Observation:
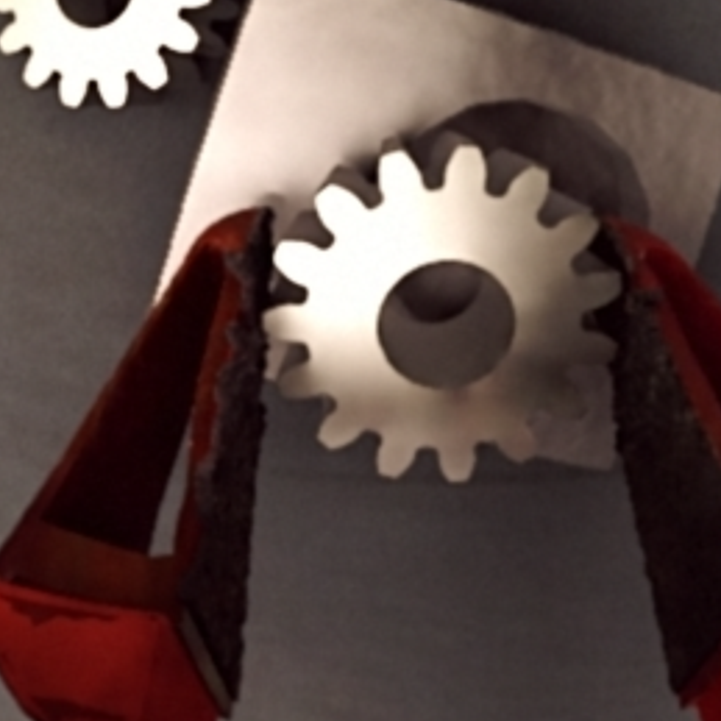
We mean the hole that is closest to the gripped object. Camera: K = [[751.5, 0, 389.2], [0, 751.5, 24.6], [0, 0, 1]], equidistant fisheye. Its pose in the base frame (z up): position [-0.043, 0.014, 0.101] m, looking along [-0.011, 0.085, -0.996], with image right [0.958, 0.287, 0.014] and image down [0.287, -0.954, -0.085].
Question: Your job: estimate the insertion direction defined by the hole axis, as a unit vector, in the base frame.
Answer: [0.00, 0.00, -1.00]

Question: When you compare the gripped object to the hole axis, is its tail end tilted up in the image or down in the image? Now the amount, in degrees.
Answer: 1° up

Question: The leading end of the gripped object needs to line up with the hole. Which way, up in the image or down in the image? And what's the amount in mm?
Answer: 4.1 mm up

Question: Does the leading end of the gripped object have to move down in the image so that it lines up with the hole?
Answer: no

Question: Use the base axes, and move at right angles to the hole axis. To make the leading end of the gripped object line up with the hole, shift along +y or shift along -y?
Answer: +y

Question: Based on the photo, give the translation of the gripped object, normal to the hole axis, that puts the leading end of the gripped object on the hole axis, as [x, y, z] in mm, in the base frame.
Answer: [11.1, 7.6, 0.0]

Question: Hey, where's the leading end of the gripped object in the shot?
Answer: x=430, y=274

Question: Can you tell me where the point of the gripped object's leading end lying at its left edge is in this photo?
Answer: x=285, y=273

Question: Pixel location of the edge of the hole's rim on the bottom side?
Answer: x=511, y=375

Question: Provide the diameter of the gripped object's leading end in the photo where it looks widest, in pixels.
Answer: 286

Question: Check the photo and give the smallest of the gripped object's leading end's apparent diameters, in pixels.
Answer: 270

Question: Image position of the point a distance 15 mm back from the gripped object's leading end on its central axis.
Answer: x=438, y=301

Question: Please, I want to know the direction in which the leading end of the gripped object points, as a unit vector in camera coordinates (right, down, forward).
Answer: [-0.01, 0.09, 1.00]

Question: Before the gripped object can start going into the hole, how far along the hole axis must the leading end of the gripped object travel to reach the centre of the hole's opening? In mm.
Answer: 2.5 mm

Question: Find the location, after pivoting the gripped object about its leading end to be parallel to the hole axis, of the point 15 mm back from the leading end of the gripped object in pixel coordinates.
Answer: x=438, y=302

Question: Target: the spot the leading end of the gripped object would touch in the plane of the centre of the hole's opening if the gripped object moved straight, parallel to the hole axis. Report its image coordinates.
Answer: x=429, y=270

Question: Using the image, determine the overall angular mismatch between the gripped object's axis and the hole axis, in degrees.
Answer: 1
